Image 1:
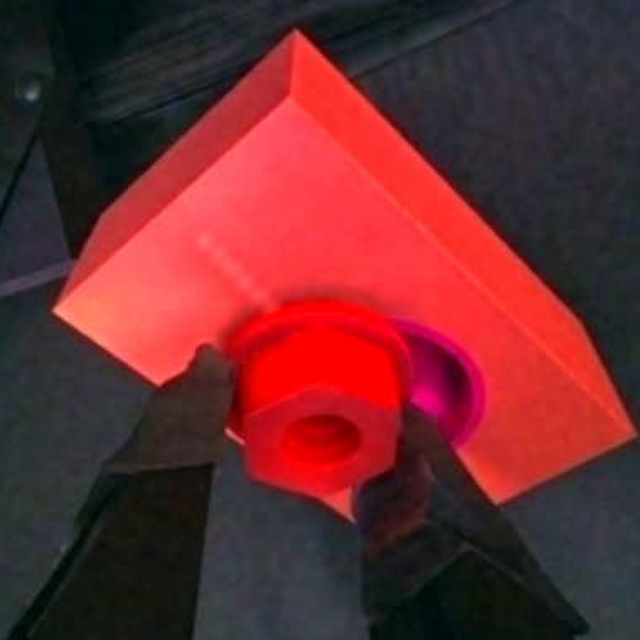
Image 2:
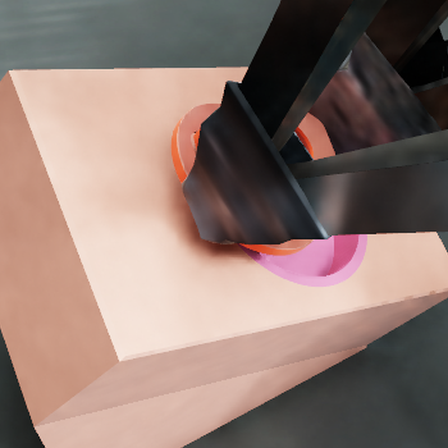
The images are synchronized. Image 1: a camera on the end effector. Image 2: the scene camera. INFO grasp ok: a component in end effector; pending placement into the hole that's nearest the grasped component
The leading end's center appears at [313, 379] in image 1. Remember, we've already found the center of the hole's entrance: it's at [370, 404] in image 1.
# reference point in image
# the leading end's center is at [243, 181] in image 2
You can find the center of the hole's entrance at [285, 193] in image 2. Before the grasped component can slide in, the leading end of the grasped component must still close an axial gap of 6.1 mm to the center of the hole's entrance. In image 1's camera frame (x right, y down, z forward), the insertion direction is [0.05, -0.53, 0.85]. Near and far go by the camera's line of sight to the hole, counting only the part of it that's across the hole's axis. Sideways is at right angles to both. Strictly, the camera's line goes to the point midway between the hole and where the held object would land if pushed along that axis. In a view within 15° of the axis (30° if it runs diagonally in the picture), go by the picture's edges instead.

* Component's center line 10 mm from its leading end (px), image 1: [319, 425]
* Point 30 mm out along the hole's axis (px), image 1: [383, 556]
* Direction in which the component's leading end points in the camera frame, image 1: [-0.05, -0.52, 0.85]
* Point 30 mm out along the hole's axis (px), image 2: [383, 113]
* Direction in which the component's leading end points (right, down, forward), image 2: [-0.50, 0.58, 0.64]
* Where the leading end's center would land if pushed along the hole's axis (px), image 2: [225, 197]
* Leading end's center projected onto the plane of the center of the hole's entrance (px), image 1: [313, 354]

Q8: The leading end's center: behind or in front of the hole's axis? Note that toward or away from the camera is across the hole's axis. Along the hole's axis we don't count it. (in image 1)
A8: In front

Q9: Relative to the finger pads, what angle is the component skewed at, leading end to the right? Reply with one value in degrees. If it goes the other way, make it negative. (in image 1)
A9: -2

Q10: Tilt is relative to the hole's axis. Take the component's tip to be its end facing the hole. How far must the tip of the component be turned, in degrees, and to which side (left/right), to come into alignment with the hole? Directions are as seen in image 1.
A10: 6 degrees, right

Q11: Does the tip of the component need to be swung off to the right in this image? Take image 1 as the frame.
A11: Yes.

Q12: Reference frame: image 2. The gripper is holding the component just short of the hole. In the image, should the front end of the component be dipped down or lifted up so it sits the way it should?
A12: up

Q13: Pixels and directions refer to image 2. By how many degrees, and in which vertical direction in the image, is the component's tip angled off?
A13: 3° down
